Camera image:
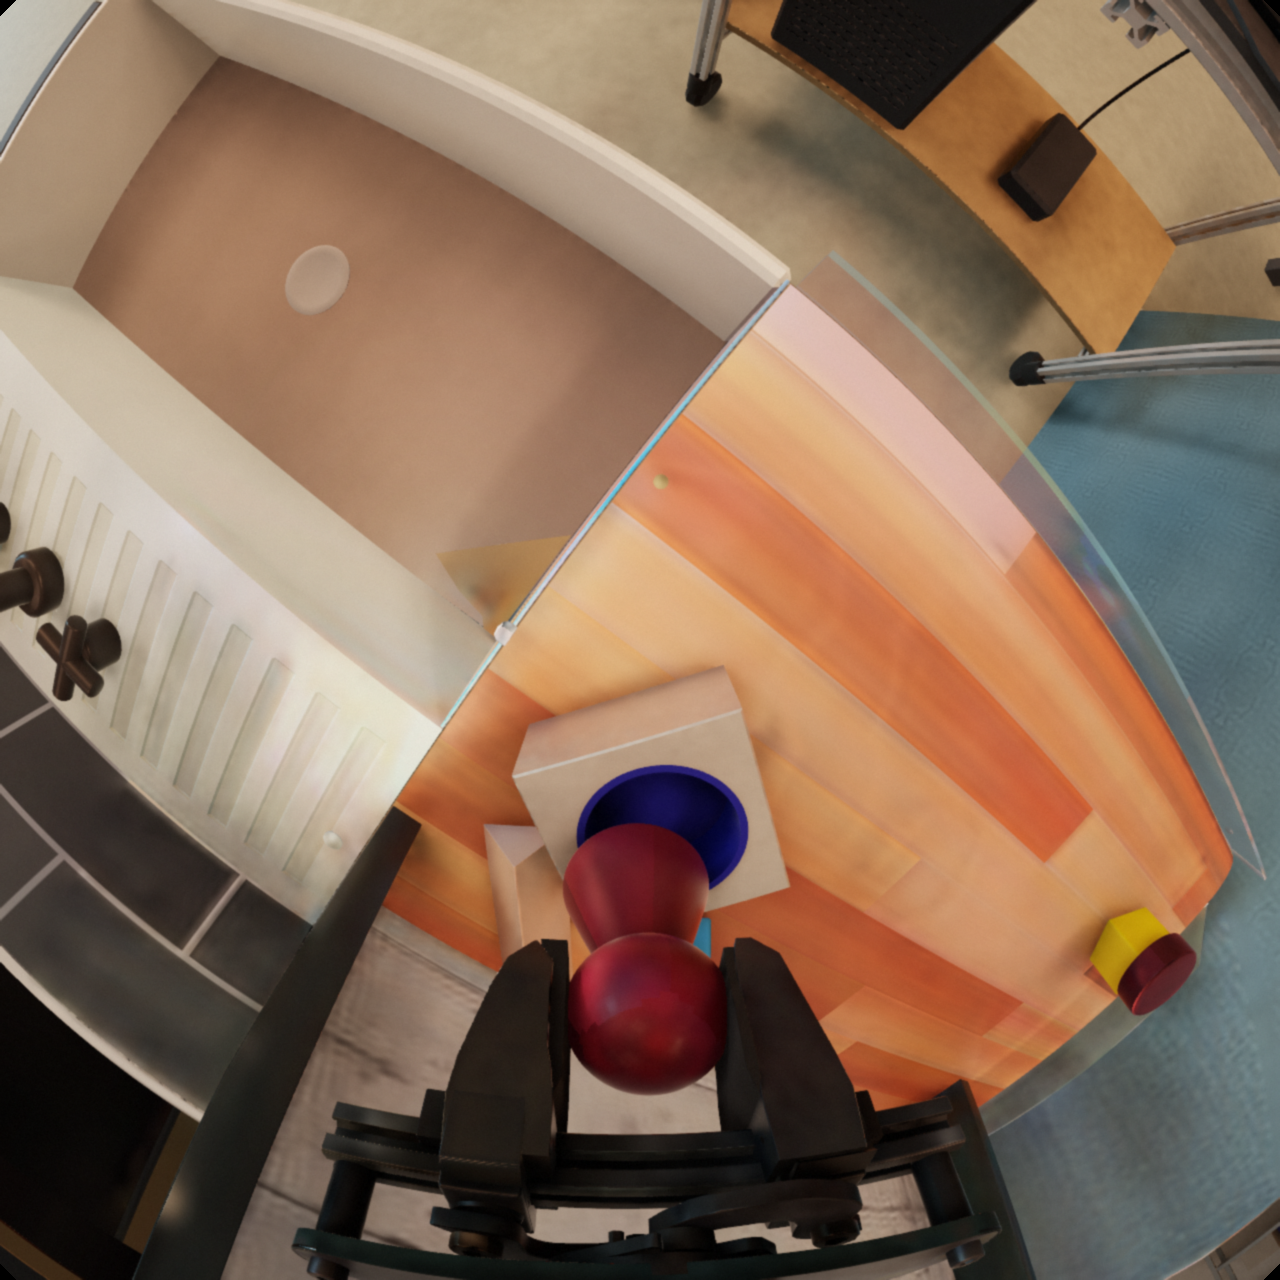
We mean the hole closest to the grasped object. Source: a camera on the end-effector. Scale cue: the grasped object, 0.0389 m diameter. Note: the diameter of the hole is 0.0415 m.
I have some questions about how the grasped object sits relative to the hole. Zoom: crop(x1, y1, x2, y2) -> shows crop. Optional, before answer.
crop(360, 540, 1020, 1200)
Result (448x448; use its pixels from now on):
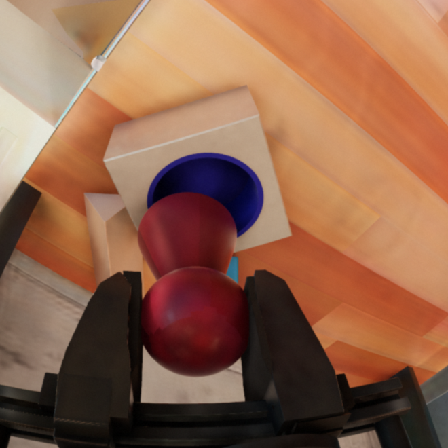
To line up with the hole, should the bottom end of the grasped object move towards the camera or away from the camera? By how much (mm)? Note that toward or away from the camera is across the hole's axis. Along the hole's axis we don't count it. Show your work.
Leading end at (187, 236), hole at (205, 203)
Gap along the axis ≈ 5.3 mm
Pushed straight in, it lands at (187, 228)
Its miss has a component of 23.8 px away from the camera
Scale that way ≈ 1.95 px/mm
Offset = 23.8 / 1.95 = 12.2 mm
Answer: towards, 12.2 mm
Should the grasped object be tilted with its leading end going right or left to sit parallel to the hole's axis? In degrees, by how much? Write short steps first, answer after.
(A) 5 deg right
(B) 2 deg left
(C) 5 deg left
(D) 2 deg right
Leading end at (187, 236)
50 mm back along its center line: (193, 309)
If it were straight, that would be at (189, 337)
The difference has a component of 5.9 px right
At about 3.41 px/mm, that's 5.9 / 3.41 = 1.7 mm
Its tail end leans asin(1.7 / 50) = 2° that way, so its leading end points left
Answer: D
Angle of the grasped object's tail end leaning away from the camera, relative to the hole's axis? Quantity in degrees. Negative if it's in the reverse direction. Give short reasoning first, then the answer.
If it were straight, the grasped object would be seen about 40° from end-on
It's seen about 26° from end-on
Its tail end leans 40 - 26 = 14° towards the camera, so its leading end points away from the camera
Answer: -14
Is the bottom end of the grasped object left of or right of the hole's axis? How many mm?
left, 7.9 mm
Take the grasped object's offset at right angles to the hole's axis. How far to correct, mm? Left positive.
-7.9 mm
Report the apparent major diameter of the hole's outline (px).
106 px
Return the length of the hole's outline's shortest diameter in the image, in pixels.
84 px
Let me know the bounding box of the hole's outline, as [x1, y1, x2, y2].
[152, 157, 258, 242]
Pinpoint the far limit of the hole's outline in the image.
(207, 242)
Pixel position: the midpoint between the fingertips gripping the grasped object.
(192, 297)
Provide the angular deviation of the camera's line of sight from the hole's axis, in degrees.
36 deg
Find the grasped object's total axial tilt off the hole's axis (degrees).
14 deg
